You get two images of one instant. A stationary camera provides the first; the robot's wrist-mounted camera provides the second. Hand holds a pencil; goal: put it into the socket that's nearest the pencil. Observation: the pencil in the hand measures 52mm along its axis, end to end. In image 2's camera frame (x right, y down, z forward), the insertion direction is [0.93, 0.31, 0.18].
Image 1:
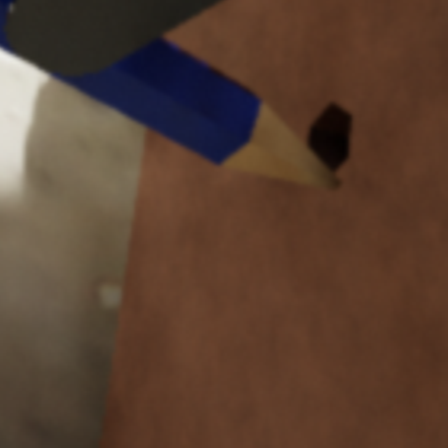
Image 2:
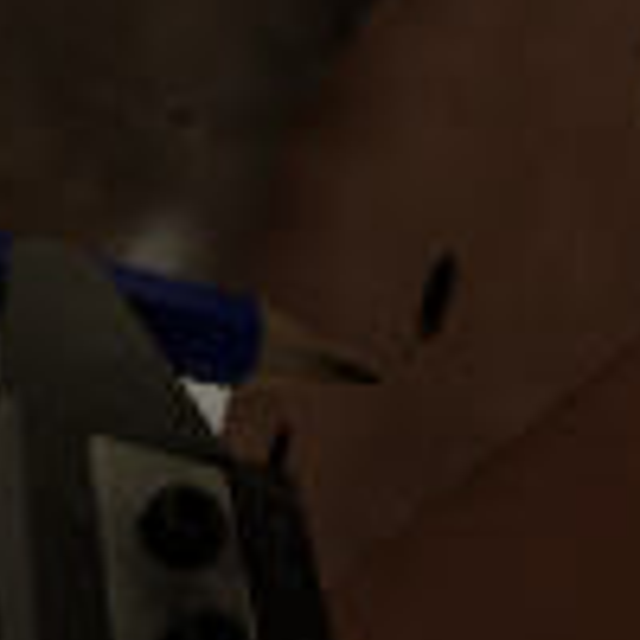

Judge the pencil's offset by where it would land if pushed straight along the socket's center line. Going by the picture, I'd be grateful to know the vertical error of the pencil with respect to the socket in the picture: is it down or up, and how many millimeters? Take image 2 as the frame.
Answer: Down, 8.0 mm

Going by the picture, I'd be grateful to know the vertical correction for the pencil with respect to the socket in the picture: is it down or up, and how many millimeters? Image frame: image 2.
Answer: Up, 8.0 mm

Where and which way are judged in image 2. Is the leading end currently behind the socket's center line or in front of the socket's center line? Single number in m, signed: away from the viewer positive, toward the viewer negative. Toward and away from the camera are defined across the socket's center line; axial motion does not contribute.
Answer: 0.0023

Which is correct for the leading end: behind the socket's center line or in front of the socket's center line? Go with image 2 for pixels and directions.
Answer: behind

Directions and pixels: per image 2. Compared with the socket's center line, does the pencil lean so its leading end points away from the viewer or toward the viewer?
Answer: away

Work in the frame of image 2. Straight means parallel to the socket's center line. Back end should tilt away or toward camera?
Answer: away

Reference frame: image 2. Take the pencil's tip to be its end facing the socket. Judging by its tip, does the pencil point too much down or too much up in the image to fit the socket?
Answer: up

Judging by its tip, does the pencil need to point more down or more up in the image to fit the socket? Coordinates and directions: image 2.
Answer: down
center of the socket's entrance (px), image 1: (327, 141)
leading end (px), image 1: (337, 184)
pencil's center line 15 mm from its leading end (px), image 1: (219, 118)
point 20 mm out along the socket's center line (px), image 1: (155, 101)
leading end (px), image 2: (376, 377)
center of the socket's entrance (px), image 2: (435, 298)
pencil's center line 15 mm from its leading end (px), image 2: (226, 340)
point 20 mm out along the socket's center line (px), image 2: (219, 230)
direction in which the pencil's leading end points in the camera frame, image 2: [0.85, 0.28, 0.43]
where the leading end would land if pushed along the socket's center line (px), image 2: (402, 385)
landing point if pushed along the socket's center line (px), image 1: (357, 189)
